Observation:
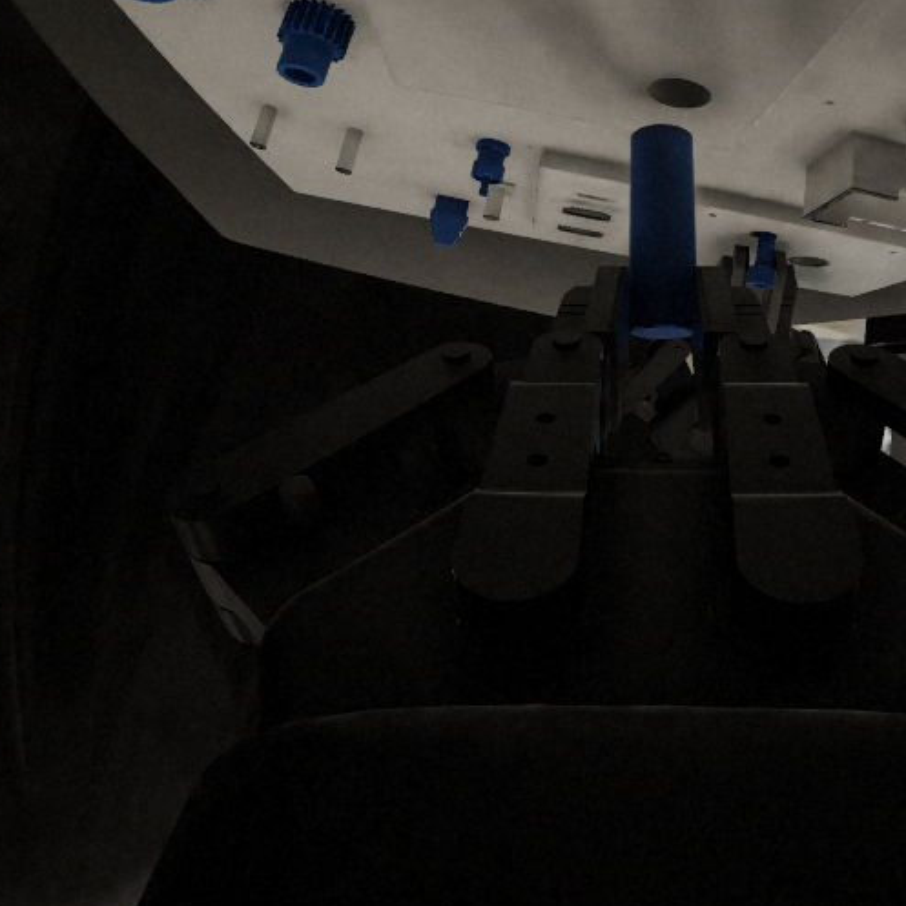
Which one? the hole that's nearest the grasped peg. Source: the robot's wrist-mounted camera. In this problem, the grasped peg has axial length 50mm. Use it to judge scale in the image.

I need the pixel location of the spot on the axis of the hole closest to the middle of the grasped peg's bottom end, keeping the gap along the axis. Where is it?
(673, 138)

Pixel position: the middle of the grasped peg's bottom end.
(661, 137)

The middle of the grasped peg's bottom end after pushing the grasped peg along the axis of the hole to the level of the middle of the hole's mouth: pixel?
(668, 93)

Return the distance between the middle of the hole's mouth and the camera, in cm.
17.9 cm

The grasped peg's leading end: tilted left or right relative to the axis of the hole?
Left

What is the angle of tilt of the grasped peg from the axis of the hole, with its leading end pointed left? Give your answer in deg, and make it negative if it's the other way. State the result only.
8

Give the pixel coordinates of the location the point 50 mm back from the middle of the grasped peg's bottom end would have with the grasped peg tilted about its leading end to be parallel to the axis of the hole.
(632, 331)

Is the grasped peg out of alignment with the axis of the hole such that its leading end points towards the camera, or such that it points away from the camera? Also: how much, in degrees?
Away, 4°

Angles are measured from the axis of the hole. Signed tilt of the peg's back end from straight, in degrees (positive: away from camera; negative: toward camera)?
-4°

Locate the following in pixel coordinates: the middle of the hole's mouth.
(679, 94)

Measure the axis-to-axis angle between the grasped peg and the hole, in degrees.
9°
